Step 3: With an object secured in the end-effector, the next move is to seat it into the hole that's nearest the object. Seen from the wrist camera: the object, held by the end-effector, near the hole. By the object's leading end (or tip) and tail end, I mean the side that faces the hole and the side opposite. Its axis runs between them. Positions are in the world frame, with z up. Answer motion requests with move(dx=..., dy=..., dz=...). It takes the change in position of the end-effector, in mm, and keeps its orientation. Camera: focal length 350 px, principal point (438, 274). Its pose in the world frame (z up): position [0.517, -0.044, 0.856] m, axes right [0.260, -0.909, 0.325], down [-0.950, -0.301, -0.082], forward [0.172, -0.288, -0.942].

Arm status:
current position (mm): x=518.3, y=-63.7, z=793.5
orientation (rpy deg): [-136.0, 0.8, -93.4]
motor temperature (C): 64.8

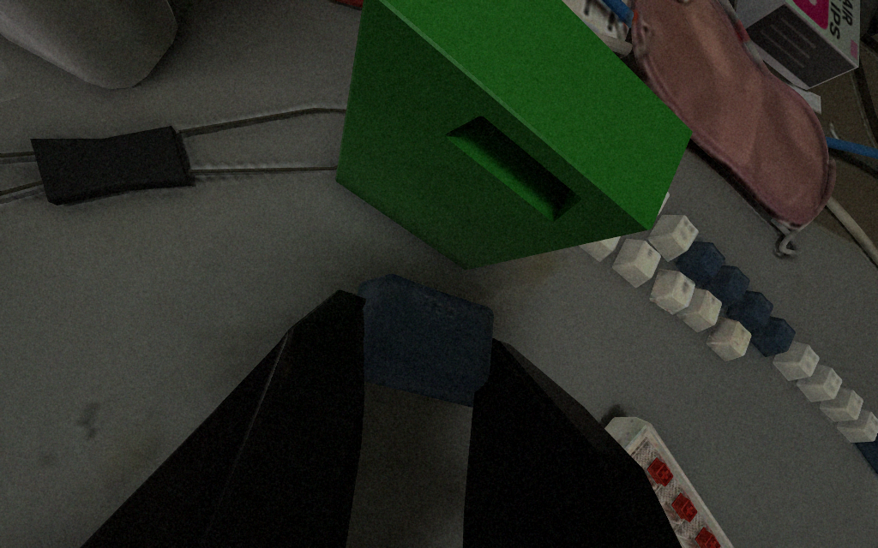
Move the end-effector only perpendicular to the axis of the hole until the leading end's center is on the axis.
move(dx=0.0, dy=0.1, dz=6.6)
